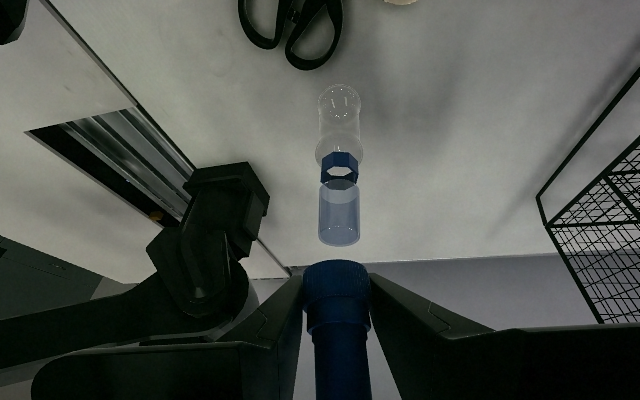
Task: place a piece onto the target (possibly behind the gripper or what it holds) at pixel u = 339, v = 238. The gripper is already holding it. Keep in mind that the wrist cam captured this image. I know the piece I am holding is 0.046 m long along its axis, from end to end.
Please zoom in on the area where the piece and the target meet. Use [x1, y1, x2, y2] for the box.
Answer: [180, 130, 450, 400]
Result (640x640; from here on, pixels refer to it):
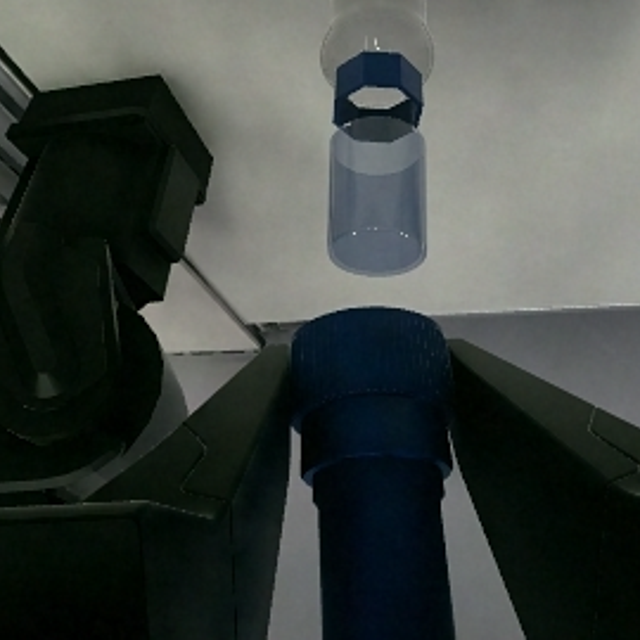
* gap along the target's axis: 19.5 mm
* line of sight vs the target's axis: 62 degrees
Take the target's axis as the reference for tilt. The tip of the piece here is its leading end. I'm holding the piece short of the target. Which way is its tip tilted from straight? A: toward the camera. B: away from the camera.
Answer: B
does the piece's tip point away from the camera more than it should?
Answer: yes
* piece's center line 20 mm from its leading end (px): (375, 463)
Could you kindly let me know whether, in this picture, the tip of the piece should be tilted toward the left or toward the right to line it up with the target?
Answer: The tip should be tilted toward the right.
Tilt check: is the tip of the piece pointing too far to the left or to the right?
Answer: left
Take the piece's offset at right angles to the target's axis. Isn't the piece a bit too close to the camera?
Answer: Yes
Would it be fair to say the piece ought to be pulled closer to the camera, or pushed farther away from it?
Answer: pushed
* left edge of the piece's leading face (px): (290, 347)
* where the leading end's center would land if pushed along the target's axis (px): (368, 248)
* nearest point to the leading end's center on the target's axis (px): (377, 349)
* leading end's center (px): (367, 343)
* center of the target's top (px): (377, 256)
